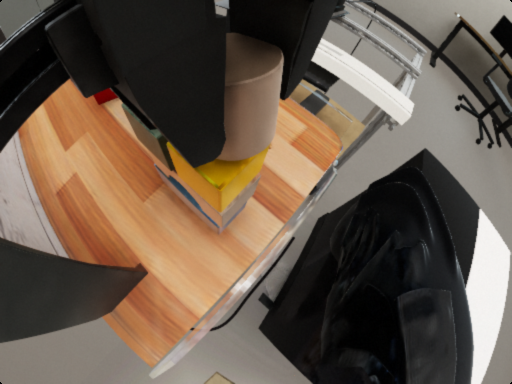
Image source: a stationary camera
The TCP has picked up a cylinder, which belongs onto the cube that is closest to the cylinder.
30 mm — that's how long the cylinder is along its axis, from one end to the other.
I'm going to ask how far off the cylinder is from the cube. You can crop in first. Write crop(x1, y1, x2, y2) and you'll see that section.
crop(180, 0, 440, 260)
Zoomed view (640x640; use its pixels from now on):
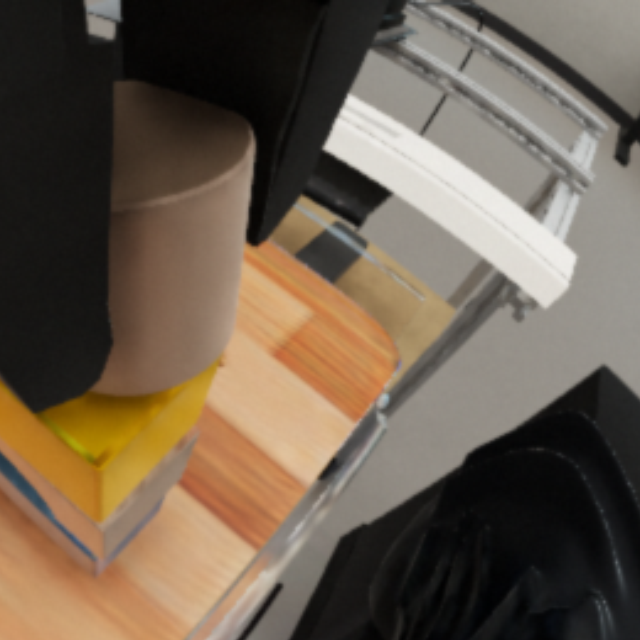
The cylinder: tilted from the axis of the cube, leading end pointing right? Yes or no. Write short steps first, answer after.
Leading end at [133, 314]
30 mm back along its center line: [114, 130]
If it were straight, that would be at [154, 141]
The difference has a component of 40.3 px left
At about 9.76 px/mm, that's 40.3 / 9.76 = 4.1 mm
Its top leans asin(4.1 / 30) = 8° that way, so its leading end points right
Final answer: Yes
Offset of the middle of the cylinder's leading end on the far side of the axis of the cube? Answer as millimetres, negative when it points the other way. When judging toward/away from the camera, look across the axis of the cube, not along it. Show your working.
Leading end at [133, 314], cube at [96, 342]
Gap along the axis ≈ 4.9 mm
Pushed straight on, it lands at [131, 334]
Its miss has a component of 9.7 px to the far side
Scale that way ≈ 5.41 px/mm
Offset = 9.7 / 5.41 = 1.8 mm
Final answer: +1.8
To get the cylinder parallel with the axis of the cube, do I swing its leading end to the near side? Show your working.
If it were straight, the cylinder would be seen about 38° from end-on
It's seen about 42° from end-on
Its top leans 42 - 38 = 4° to the far side, so its leading end points to the near side
Final answer: No
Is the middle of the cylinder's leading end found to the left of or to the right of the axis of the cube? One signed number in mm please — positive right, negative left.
+5.2
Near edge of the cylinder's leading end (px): [130, 399]
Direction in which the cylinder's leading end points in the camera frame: [-0.01, 0.43, 0.90]
